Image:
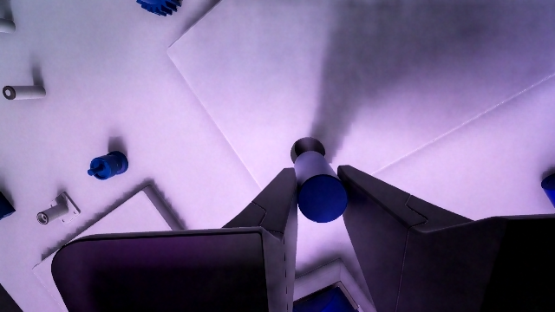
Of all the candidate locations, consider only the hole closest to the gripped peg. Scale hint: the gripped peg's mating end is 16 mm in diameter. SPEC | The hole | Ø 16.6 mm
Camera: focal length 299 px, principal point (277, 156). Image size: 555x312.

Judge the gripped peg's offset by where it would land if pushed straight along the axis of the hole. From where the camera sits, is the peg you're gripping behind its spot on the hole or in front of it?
Behind
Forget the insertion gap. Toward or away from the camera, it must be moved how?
Toward the camera
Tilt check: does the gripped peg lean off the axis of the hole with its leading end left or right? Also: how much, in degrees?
left, 7°
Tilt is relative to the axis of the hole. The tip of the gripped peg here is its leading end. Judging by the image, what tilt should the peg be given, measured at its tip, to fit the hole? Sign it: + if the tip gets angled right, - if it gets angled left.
7°
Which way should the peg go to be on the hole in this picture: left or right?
left
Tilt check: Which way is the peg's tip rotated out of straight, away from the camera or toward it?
The tip is rotated 8° away from the camera.
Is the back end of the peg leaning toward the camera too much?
Yes
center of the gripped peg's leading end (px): (310, 167)
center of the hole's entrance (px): (307, 154)
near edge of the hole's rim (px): (313, 138)
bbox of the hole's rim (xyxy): [290, 137, 325, 170]
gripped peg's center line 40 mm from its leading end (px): (319, 190)
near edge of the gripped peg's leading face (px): (316, 151)
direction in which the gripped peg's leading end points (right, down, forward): [0.03, -0.16, 0.99]
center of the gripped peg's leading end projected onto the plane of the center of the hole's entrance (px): (311, 165)
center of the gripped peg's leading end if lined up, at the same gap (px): (307, 156)
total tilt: 11°
